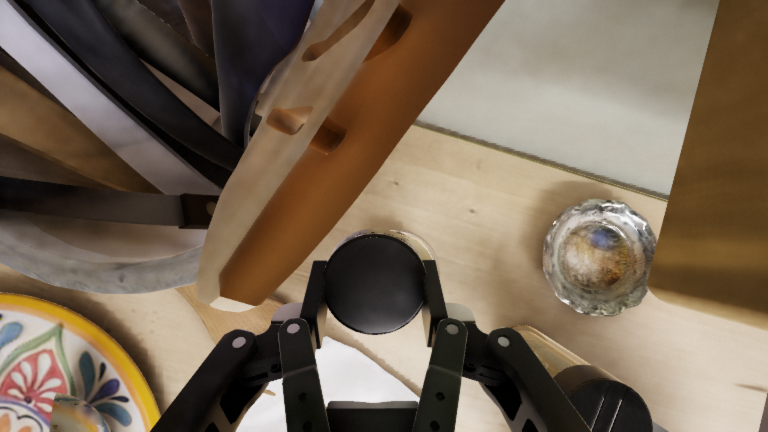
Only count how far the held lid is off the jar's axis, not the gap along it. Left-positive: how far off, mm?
12 mm

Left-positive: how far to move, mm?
-12 mm

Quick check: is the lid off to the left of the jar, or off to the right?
It's off to the left.

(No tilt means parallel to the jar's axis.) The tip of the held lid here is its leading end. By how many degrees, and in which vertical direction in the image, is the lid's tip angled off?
11° up

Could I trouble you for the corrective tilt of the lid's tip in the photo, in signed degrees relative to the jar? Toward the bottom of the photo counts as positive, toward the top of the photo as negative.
+11°
